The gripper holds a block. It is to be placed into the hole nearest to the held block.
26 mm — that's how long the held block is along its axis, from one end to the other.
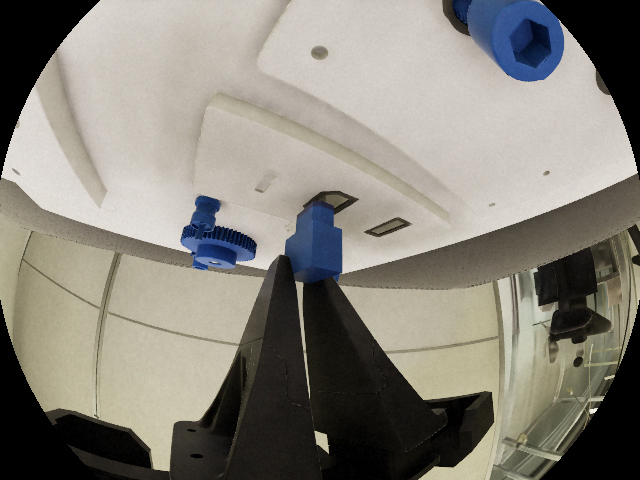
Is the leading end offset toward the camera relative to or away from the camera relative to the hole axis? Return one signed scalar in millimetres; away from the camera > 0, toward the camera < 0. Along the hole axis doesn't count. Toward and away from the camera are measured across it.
-2.7
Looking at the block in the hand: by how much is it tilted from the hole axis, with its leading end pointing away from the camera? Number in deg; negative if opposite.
3
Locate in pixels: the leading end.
(313, 211)
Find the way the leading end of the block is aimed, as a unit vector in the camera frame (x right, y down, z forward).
[0.03, -0.91, 0.40]
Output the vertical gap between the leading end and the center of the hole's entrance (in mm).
4.9
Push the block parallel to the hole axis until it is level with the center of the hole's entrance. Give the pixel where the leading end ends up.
(314, 200)
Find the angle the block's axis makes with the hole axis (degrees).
4
